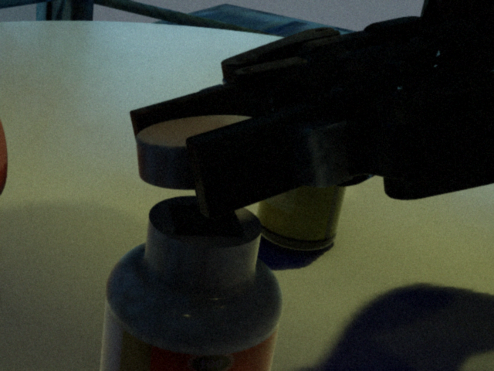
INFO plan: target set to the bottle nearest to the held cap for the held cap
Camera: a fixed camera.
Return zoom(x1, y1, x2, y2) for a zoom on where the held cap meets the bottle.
zoom(50, 90, 290, 330)
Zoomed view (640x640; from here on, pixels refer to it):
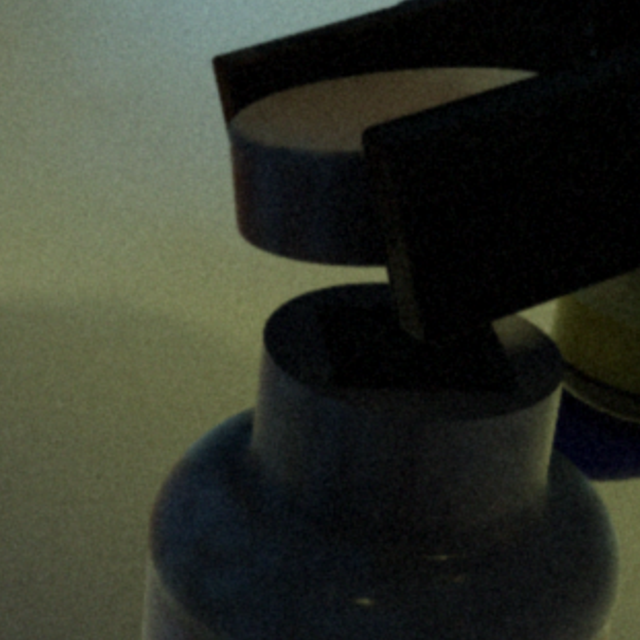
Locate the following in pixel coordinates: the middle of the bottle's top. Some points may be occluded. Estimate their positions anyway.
(415, 346)
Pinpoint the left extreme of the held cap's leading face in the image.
(239, 224)
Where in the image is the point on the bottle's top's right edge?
(565, 366)
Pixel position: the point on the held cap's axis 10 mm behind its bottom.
(411, 125)
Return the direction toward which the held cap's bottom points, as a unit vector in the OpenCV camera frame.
[0.06, 0.95, 0.30]
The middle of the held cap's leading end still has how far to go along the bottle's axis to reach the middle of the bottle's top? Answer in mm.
16.5 mm
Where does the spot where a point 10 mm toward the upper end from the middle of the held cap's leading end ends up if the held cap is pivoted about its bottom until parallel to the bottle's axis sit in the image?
(429, 128)
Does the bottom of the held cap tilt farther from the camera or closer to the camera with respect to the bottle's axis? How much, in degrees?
closer, 5 degrees
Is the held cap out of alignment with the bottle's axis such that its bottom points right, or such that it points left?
right
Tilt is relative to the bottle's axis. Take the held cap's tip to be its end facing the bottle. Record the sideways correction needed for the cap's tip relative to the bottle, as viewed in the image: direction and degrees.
Left, 12°
